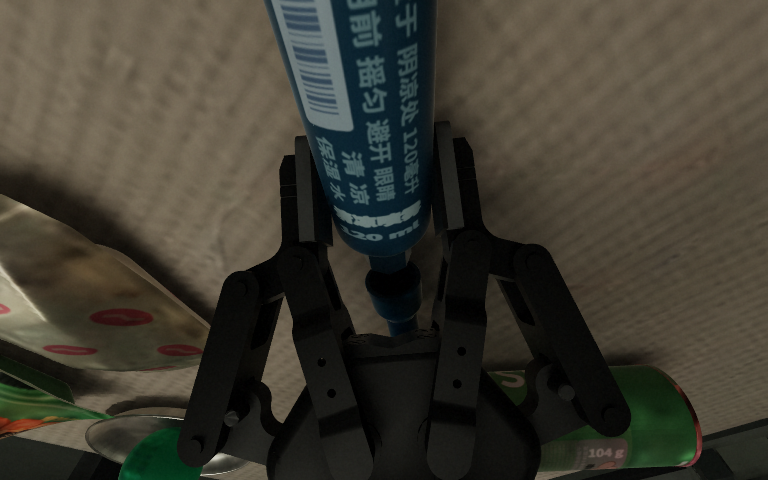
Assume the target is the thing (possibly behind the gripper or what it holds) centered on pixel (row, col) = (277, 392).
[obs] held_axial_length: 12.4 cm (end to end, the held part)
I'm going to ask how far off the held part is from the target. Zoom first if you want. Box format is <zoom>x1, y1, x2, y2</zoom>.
<zoom>260, 70, 500, 310</zoom>
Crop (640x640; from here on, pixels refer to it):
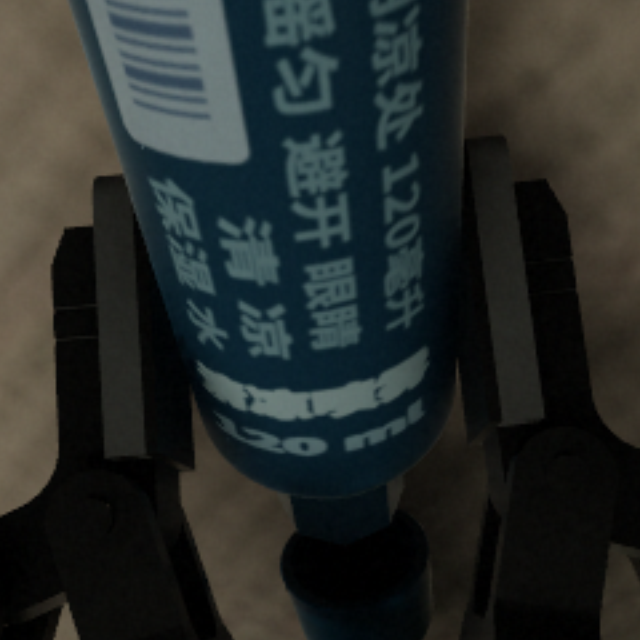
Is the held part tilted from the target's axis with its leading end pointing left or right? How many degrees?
left, 3°
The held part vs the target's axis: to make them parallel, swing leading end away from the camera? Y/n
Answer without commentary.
no
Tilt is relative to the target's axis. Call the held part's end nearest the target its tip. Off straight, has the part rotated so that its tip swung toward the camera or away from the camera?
Away from the camera
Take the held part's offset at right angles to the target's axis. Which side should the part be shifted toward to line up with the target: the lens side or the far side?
the lens side
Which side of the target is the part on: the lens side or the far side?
the far side
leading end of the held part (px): (341, 492)
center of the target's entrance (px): (353, 552)
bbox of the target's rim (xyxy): [291, 508, 417, 601]
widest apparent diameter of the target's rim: 126 px
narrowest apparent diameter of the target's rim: 90 px
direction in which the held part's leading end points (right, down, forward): [0.09, 0.62, 0.78]
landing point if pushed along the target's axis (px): (352, 543)
